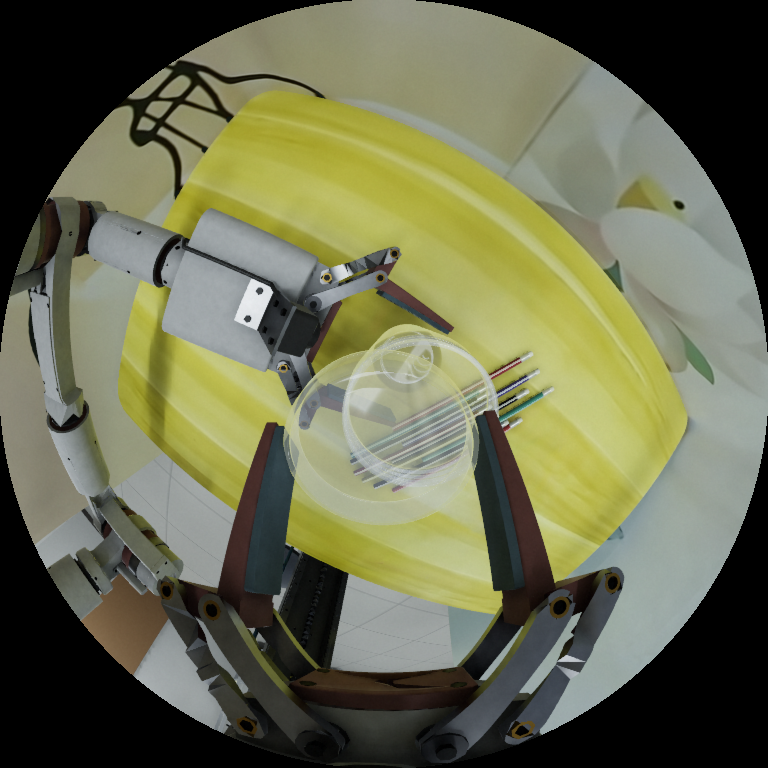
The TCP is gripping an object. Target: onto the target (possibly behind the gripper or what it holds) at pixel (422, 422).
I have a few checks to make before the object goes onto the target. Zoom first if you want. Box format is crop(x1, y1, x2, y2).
crop(220, 240, 570, 590)
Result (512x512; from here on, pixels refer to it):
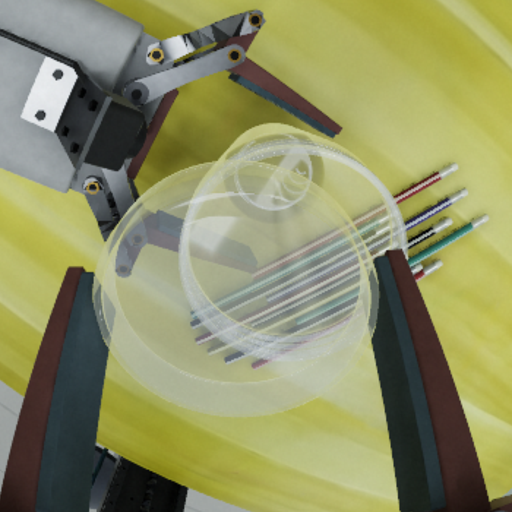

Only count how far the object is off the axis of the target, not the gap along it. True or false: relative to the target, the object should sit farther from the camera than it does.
False

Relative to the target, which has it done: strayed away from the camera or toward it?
away

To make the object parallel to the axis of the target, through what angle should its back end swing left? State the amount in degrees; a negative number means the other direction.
+1

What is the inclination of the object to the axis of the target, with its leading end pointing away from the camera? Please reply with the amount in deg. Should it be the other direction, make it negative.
-5

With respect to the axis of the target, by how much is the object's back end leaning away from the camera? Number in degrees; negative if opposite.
+5

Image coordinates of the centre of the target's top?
(295, 266)

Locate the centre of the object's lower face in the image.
(236, 291)

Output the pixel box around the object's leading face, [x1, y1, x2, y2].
[108, 160, 367, 385]

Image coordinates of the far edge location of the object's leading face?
(243, 386)

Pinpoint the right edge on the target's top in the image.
(409, 259)

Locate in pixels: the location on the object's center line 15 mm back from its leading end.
(234, 323)

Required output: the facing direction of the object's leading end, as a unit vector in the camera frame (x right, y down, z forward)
[0.03, -0.32, 0.95]

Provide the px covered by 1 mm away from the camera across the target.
3.3

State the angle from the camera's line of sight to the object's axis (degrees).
31°

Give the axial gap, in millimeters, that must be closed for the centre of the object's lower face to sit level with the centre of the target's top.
5.2 mm

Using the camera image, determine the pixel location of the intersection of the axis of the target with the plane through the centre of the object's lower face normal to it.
(297, 273)

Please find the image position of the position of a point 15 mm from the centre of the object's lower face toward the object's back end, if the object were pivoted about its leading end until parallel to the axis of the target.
(232, 319)

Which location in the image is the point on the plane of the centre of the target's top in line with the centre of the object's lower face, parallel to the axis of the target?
(237, 283)

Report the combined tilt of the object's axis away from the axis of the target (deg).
5°
